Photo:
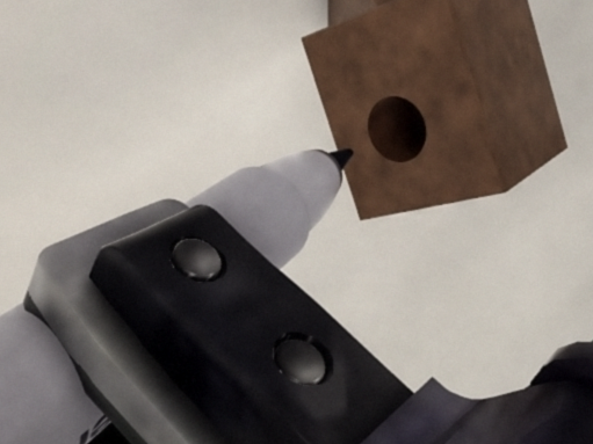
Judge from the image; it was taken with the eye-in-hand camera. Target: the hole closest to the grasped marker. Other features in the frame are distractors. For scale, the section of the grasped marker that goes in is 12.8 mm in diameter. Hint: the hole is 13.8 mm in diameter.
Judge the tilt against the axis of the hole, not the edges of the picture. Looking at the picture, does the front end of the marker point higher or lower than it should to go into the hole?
higher
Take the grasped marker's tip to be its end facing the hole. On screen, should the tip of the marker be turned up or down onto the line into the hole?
down
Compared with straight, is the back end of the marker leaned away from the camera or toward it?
Toward the camera
